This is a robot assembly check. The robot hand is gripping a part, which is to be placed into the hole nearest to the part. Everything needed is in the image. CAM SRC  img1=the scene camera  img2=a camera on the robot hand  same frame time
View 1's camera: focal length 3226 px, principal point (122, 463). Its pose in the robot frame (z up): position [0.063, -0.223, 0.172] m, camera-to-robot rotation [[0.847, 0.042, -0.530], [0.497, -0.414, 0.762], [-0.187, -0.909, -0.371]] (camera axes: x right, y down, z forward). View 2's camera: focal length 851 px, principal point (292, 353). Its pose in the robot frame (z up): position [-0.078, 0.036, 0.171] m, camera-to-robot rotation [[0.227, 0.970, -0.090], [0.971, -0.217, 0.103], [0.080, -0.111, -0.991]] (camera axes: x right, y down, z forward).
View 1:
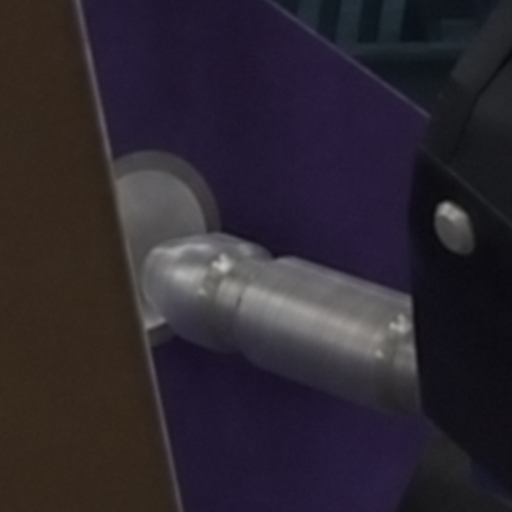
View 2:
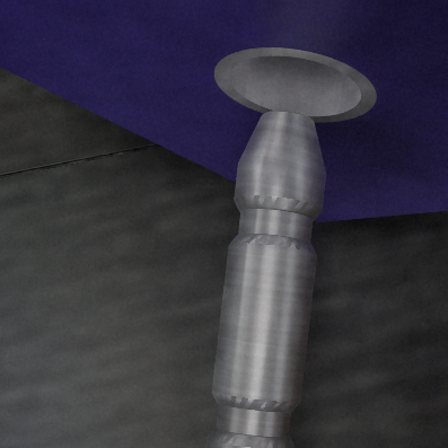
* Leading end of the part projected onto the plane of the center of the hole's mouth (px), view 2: (291, 93)
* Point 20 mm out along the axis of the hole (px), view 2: (272, 233)
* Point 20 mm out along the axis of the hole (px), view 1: (260, 277)
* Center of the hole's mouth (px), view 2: (295, 88)
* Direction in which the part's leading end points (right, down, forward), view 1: [-0.65, -0.28, 0.71]
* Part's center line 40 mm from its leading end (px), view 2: (254, 412)
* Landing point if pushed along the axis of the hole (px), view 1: (144, 267)
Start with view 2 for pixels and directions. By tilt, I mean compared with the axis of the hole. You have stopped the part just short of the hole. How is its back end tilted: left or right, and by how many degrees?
Right, 2°
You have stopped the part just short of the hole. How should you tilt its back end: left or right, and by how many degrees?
Left, 2°
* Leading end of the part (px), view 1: (163, 272)
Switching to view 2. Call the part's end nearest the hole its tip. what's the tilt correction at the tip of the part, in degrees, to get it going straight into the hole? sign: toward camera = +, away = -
-6°
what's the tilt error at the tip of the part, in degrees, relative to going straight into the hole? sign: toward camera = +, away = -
+6°
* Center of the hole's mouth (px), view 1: (143, 250)
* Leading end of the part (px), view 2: (288, 117)
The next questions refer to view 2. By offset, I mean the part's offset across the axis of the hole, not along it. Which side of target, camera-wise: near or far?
Far.
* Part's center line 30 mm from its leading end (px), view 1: (359, 341)
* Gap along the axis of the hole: 0.3 cm
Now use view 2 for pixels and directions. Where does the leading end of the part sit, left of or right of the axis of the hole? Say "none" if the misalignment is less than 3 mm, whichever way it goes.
none
